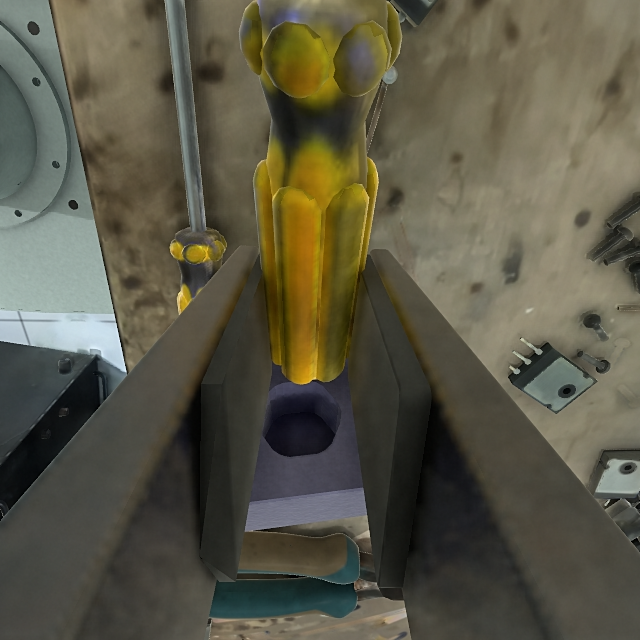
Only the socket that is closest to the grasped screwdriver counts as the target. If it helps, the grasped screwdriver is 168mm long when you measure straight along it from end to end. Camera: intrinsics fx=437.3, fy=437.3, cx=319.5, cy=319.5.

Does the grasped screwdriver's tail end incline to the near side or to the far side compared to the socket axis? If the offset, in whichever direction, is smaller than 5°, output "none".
none

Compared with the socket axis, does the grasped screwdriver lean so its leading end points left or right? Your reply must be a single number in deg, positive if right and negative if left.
-1

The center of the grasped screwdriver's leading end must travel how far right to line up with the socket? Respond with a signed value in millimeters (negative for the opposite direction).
-2

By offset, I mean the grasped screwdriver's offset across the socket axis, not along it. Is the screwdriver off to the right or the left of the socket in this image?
The right

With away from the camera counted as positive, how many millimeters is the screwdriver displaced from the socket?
10 mm

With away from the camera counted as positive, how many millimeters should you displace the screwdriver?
-10 mm
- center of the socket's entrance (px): [299, 416]
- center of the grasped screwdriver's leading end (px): [310, 357]
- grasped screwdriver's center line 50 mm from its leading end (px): [316, 158]
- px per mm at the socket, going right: 4.3
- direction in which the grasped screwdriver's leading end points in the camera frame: [-0.04, 0.64, 0.77]
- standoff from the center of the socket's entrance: 9 mm
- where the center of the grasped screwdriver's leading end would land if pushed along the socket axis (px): [309, 377]
